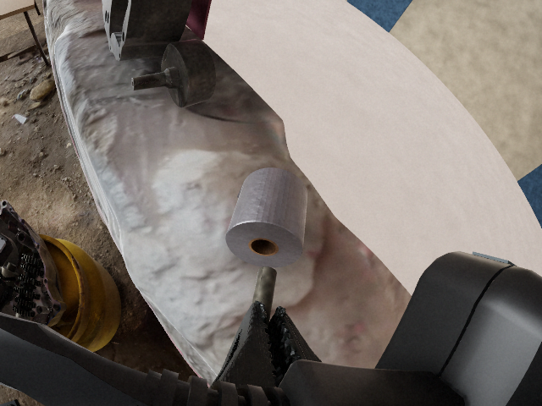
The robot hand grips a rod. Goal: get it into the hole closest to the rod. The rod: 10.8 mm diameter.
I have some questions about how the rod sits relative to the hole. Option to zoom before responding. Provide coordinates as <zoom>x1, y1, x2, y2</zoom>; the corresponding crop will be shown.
<zoom>200, 210, 310, 320</zoom>
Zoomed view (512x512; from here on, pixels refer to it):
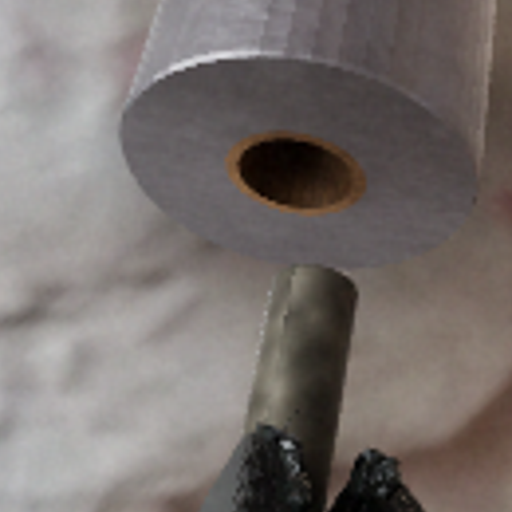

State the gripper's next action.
Tilt the rod's tail end 2 degrees further from the camera, pivoting on its leading end. Shift the rod 5.2 mm to the left and 2.2 mm nearer to the camera. Then push it straight in.

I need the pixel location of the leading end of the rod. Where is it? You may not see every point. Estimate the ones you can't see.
(315, 285)

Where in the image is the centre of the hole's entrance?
(295, 175)

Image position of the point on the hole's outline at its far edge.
(290, 207)

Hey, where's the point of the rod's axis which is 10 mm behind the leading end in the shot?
(303, 354)

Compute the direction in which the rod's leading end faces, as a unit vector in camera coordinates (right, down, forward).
[0.14, -0.68, 0.72]

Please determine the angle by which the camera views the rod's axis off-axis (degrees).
58

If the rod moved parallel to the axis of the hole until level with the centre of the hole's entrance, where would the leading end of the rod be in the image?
(333, 192)
